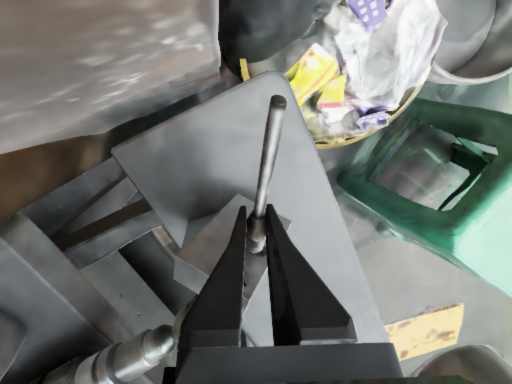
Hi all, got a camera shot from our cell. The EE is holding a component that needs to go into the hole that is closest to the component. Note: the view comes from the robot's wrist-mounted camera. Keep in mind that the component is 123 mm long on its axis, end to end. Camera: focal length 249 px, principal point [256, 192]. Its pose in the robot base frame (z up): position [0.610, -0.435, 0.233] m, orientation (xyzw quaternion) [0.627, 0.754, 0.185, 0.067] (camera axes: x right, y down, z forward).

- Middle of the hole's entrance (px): [257, 248]
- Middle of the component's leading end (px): [253, 244]
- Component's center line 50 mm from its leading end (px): [259, 211]
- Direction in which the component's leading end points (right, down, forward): [-0.08, 0.53, 0.84]
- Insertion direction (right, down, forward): [-0.23, 0.76, 0.60]
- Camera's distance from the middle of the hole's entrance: 18.6 cm
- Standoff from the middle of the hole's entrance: 3.6 mm
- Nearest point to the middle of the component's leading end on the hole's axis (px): [258, 245]
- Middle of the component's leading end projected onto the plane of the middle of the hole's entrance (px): [251, 247]
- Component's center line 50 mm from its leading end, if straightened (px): [272, 190]
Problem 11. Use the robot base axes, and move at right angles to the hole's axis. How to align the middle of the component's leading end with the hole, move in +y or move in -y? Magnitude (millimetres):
+y, 4.1 mm
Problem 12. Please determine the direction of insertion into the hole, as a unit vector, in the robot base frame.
[0.95, 0.00, -0.31]
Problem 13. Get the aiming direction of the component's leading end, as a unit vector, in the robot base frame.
[0.79, 0.16, -0.60]
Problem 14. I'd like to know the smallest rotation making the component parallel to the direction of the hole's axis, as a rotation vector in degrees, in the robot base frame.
[-3, -19, -9]
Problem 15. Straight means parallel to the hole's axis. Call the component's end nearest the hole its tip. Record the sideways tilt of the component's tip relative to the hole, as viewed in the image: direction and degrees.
Right, 3°
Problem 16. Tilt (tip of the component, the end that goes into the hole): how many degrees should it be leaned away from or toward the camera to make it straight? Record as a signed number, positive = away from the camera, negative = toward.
-21°
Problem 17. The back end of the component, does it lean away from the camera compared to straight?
No
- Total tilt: 21 degrees
